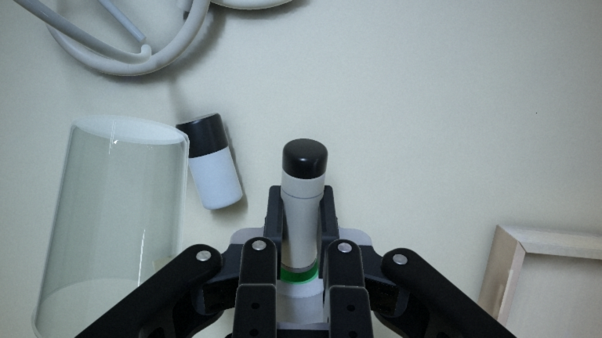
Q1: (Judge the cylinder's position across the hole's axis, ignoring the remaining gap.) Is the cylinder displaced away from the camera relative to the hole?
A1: No
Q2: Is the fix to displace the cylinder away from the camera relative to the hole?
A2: Yes
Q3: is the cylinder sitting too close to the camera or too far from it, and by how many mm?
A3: too close to the camera, 4 mm
